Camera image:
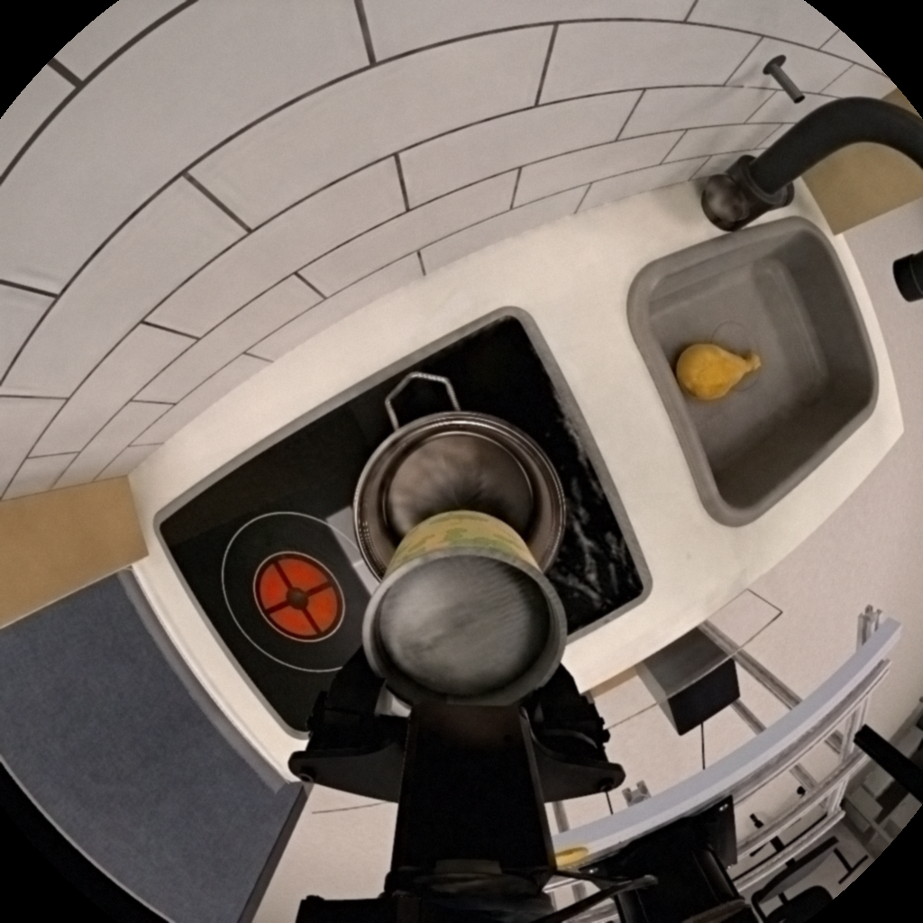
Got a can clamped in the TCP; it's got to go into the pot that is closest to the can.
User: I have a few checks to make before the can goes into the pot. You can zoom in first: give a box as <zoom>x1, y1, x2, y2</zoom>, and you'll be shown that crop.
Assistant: <zoom>280, 250, 790, 760</zoom>
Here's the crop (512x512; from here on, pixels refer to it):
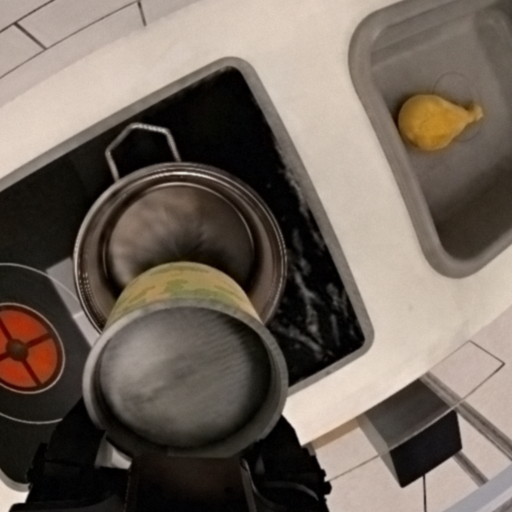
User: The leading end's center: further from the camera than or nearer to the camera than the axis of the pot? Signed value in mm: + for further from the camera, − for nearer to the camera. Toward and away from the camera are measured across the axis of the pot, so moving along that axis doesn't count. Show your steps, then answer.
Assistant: Leading end at (183, 332), pot at (180, 272)
Gap along the axis ≈ 9.5 mm
Pushed straight in, it lands at (183, 324)
Its miss has a component of 51.9 px further from the camera
Scale that way ≈ 2.05 px/mm
Offset = 51.9 / 2.05 = 25.3 mm
So: 25.3
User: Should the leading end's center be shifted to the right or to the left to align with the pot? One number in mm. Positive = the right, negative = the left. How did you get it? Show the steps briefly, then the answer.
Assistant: Leading end at (183, 332), pot at (180, 272)
Gap along the axis ≈ 9.5 mm
Pushed straight in, it lands at (183, 324)
Its miss has a component of 2.0 px to the right
Scale that way ≈ 2.18 px/mm
Offset = 2.0 / 2.18 = 0.9 mm
So: -0.9
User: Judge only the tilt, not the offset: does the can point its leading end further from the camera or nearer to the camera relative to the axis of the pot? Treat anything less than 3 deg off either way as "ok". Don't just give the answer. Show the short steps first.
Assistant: Leading end at (183, 332)
50 mm back along its center line: (185, 388)
If it were straight, that would be at (184, 389)
The difference has a component of 1.1 px nearer to the camera
At about 2.53 px/mm, that's 1.1 / 2.53 = 0.4 mm
Its tail end leans asin(0.4 / 50) = 0° that way
So: ok
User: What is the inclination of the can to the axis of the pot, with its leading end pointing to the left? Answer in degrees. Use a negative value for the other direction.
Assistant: 0
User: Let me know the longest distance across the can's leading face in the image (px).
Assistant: 144
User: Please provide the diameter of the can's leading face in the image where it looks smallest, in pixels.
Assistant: 132
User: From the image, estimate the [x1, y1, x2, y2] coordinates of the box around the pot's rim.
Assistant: [80, 169, 280, 364]
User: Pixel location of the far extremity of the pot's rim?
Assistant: (181, 364)
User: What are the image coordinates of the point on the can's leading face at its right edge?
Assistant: (255, 329)
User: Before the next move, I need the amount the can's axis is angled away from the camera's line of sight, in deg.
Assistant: 22
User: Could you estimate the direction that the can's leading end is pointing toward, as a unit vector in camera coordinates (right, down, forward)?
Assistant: [-0.01, -0.09, 1.00]
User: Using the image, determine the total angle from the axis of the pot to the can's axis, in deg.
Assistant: 1
